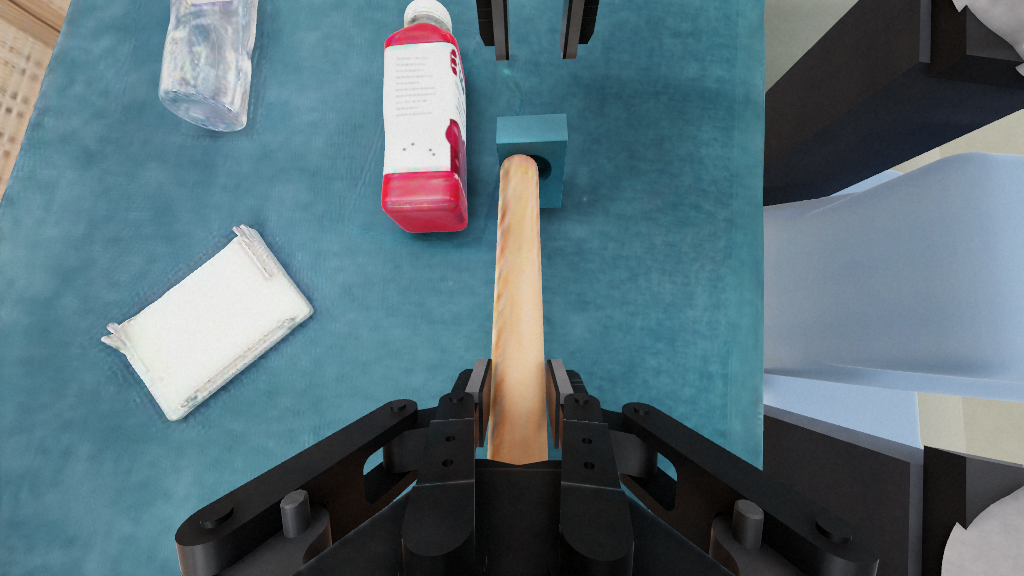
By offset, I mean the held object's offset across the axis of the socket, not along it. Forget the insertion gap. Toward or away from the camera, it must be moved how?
Away from the camera

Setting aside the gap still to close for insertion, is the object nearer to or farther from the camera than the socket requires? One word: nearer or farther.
nearer

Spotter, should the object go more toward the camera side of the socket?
No

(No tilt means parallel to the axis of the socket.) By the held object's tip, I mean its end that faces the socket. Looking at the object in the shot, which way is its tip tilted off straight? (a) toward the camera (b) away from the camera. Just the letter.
b

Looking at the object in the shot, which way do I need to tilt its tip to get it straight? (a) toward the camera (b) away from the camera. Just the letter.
a

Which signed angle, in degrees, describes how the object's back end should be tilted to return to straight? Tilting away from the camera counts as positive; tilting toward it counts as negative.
+6°

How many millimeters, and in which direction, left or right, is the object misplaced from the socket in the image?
8.1 mm, left

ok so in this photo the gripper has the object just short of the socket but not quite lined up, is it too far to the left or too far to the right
too far to the left

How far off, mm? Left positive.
8.1 mm
